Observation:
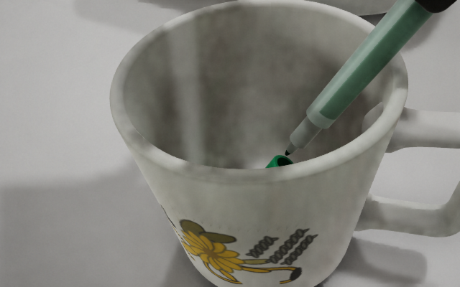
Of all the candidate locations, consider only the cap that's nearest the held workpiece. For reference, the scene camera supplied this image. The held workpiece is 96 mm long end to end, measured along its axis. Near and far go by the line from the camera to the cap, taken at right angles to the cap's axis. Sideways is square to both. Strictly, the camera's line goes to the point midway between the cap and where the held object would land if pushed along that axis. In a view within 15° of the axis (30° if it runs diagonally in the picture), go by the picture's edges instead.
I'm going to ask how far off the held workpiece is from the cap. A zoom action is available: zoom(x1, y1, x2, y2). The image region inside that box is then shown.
zoom(250, 80, 350, 180)
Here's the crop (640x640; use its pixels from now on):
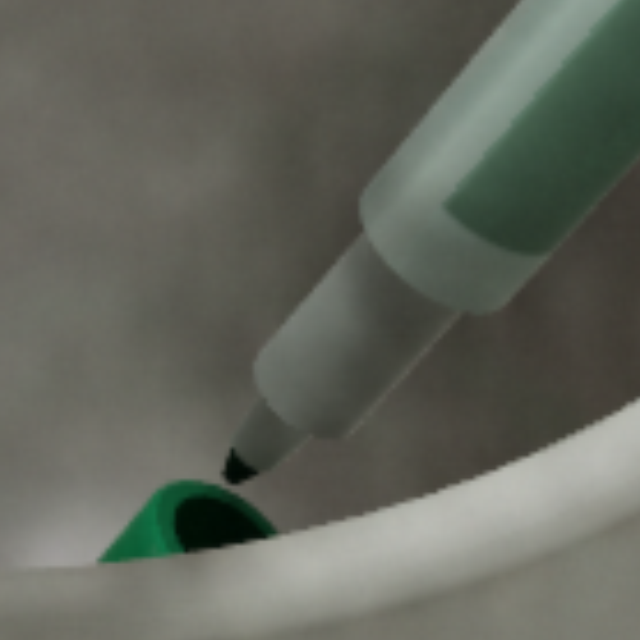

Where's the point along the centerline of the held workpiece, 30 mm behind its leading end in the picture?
(529, 139)

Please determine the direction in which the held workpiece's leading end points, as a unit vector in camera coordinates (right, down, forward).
[-0.45, 0.62, 0.64]

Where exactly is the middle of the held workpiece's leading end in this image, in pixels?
(227, 481)

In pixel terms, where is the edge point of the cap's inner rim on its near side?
(201, 571)

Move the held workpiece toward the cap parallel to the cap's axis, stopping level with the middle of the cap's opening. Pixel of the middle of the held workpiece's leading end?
(209, 502)

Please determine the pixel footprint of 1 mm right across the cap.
17.1

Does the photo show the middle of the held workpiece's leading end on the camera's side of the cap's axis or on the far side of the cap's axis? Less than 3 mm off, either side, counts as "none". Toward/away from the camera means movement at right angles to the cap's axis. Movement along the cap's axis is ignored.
none

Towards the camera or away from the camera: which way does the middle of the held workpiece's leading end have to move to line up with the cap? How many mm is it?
Towards, 2 mm

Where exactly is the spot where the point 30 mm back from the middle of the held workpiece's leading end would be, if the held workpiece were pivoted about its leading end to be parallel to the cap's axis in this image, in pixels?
(531, 131)

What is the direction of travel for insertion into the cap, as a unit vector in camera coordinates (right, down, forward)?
[-0.46, 0.63, 0.62]

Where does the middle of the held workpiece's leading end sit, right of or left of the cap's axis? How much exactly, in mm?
Left, 2 mm

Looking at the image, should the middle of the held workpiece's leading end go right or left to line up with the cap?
Right

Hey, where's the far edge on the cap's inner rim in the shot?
(248, 516)

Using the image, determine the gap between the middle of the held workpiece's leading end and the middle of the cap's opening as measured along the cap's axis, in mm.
2 mm

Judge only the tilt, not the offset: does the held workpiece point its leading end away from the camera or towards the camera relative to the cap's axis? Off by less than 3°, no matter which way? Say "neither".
neither

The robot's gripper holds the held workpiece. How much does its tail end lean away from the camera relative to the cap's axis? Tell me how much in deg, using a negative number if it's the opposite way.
-2

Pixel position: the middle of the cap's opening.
(225, 543)
